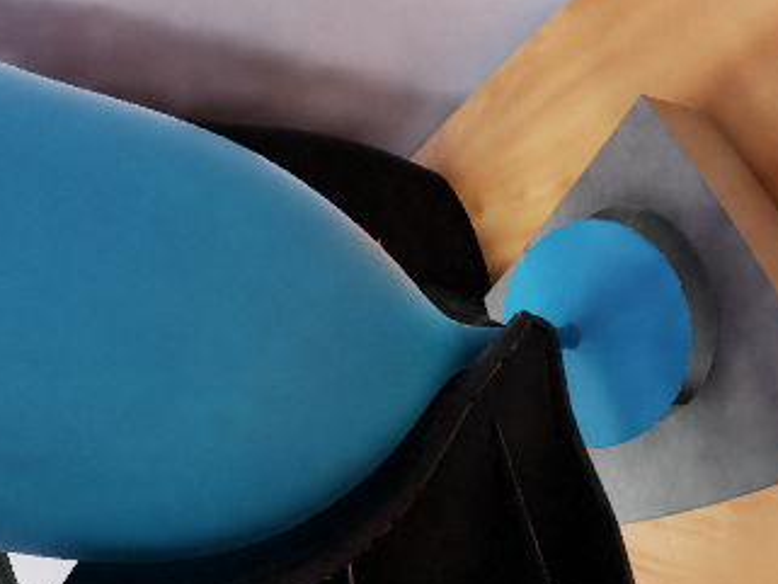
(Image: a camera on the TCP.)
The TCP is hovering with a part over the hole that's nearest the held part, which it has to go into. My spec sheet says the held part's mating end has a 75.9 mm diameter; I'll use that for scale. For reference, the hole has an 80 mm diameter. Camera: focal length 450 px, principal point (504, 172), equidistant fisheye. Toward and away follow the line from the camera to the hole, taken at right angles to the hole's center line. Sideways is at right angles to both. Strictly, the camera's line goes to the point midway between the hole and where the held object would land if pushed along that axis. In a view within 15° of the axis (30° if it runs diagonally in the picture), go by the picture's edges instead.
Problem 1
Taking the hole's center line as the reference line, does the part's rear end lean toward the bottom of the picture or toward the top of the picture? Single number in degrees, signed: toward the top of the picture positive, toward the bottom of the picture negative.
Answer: 3
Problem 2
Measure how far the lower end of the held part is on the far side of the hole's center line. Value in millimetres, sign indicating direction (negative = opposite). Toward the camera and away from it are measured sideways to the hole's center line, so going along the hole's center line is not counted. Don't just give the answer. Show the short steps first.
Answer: Leading end at (584, 334), hole at (621, 317)
Gap along the axis ≈ 19.1 mm
Pushed straight in, it lands at (625, 325)
Its miss has a component of 1.9 px to the near side
Scale that way ≈ 2.0 px/mm
Offset = 1.9 / 2.0 = 1.0 mm
Answer: -1.0
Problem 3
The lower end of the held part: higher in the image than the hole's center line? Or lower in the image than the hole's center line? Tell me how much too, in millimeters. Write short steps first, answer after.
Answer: Leading end at (584, 334), hole at (621, 317)
Gap along the axis ≈ 19.1 mm
Pushed straight in, it lands at (625, 325)
Its miss has a component of 9.2 px toward the bottom of the picture
Scale that way ≈ 2.77 px/mm
Offset = 9.2 / 2.77 = 3.3 mm
Answer: Lower, 3.3 mm
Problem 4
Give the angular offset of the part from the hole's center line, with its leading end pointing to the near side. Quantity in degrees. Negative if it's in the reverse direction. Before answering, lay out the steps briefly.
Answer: If it were straight, the part would be seen about 50° from end-on
It's seen about 37° from end-on
Its rear end leans 50 - 37 = 13° to the near side, so its leading end points to the far side
Answer: -13
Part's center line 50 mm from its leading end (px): (461, 346)
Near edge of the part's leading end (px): (690, 312)
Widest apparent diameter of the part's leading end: 226 px
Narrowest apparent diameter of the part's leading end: 187 px
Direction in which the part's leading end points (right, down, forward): [0.73, 0.19, 0.66]
